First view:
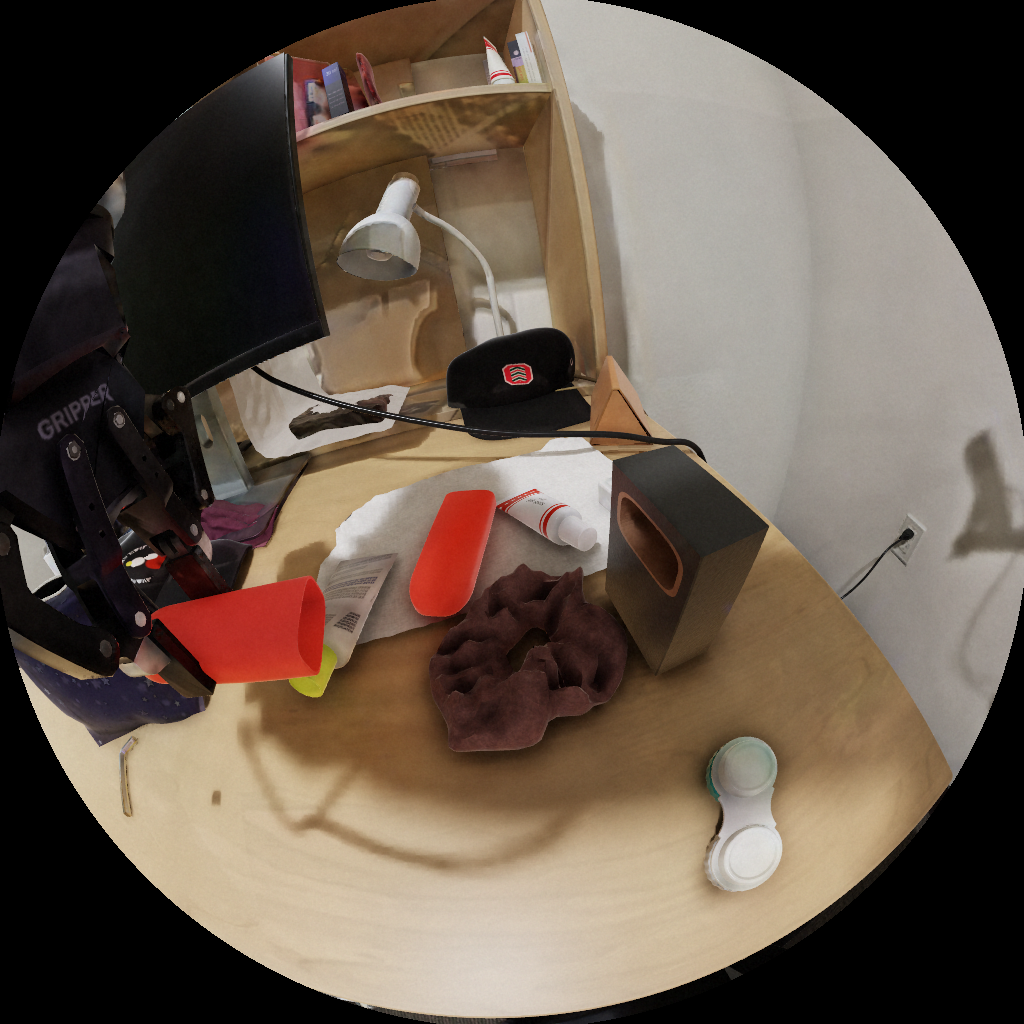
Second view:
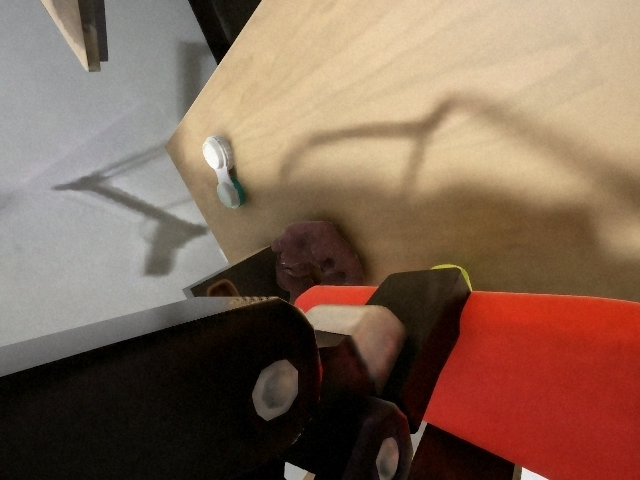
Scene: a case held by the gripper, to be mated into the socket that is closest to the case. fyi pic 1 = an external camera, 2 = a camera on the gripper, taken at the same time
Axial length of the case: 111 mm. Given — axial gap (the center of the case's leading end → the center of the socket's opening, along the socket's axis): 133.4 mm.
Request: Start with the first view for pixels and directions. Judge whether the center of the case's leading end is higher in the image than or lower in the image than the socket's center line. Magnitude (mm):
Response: 5.6 mm higher

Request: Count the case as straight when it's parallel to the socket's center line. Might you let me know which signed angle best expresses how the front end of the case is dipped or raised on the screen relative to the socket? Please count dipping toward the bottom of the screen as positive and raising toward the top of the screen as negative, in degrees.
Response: +2.7°

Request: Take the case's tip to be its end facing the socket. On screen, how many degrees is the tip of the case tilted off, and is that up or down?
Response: 2.7°, down

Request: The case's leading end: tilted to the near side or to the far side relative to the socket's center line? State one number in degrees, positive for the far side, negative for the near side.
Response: 3.5
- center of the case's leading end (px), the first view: (312, 623)
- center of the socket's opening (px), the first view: (646, 541)
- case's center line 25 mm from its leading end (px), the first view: (261, 631)
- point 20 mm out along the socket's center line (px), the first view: (601, 557)
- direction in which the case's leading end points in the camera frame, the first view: [0.96, -0.21, 0.18]
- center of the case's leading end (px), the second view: (323, 329)
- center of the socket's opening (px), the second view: (229, 306)
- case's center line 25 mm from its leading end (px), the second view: (361, 339)
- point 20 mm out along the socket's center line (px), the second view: (237, 307)
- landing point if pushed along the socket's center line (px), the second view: (226, 313)
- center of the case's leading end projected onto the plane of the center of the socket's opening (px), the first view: (642, 528)

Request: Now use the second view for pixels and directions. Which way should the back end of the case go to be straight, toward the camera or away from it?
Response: Away from the camera, by 3.4°.

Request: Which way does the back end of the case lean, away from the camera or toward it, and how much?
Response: Toward the camera, 3.4 degrees.
